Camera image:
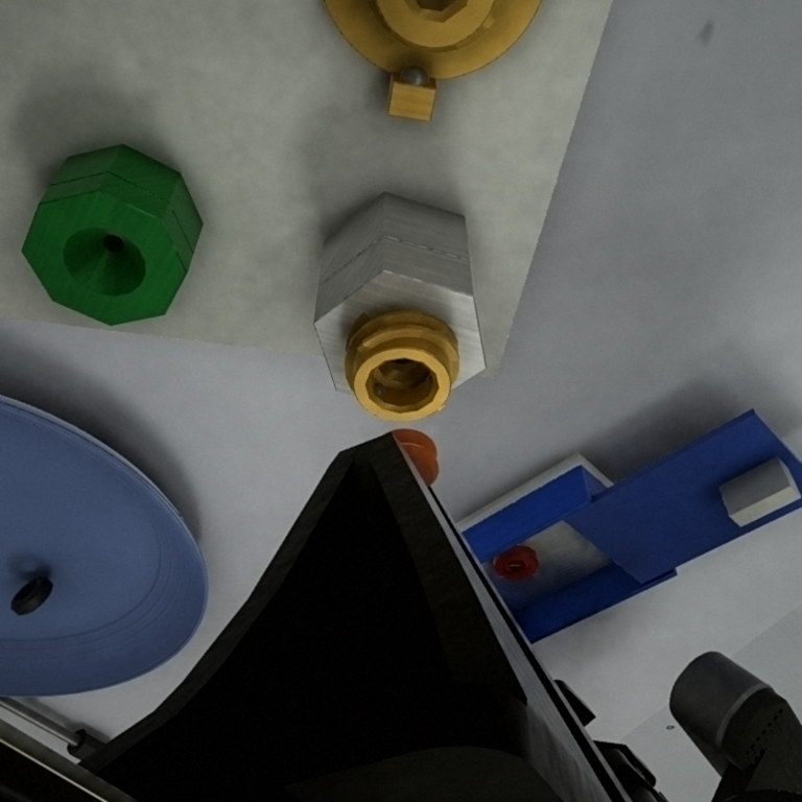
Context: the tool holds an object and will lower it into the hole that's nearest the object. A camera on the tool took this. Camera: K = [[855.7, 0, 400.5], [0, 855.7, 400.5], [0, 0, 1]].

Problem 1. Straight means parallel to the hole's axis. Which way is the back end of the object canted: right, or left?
It's canted right.

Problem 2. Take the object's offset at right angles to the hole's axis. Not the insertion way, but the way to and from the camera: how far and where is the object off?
5 mm too close to the camera

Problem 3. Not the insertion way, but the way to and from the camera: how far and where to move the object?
5 mm farther from the camera
